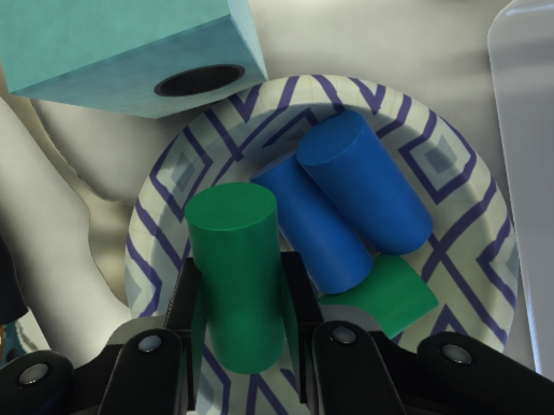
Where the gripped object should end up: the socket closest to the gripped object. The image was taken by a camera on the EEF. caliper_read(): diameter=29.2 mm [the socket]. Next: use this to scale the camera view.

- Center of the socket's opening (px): [200, 82]
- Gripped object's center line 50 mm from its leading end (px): [246, 320]
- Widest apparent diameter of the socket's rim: 82 px
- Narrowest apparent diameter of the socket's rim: 23 px
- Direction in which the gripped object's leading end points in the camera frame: [-0.11, -0.92, -0.37]
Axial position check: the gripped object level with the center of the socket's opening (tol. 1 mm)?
No
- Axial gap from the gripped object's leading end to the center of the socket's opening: 42.4 mm
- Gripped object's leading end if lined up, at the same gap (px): [229, 197]
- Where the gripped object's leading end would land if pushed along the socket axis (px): [196, 68]
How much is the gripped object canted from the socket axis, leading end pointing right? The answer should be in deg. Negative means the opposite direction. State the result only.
5
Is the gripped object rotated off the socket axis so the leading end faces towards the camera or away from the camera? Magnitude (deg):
Towards, 23°
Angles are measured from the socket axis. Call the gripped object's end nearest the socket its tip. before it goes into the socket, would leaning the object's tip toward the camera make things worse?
yes
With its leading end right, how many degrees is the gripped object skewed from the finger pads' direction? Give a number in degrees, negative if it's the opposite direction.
-4
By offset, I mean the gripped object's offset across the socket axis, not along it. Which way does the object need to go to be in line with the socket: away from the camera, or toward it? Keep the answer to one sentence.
It needs to go away from the camera.
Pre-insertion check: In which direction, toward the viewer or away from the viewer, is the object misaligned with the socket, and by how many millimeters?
Toward the viewer, 15.7 mm
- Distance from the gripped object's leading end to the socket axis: 15.7 mm
